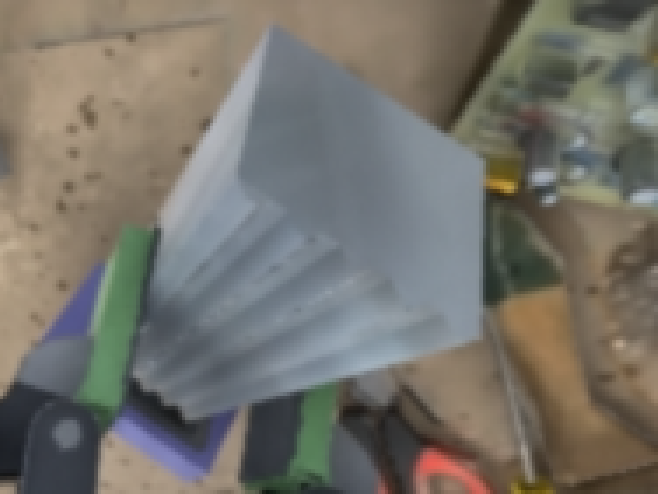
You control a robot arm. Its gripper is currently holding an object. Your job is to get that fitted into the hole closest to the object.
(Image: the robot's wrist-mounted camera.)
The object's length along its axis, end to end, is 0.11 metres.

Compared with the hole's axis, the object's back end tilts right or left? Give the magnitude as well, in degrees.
Left, 1°
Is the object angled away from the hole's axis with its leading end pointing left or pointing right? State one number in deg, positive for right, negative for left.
1
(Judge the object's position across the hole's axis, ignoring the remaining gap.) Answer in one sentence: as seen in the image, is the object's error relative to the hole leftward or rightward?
Its error is leftward.
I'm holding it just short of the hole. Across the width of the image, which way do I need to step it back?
To the right.
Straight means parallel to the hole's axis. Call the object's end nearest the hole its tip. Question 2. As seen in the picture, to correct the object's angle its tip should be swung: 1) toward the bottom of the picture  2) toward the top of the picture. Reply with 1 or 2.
1
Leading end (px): [155, 346]
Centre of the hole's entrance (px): [158, 365]
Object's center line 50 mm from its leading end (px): [210, 301]
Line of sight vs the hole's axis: 23°
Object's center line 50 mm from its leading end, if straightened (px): [214, 279]
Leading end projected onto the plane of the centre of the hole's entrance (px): [140, 364]
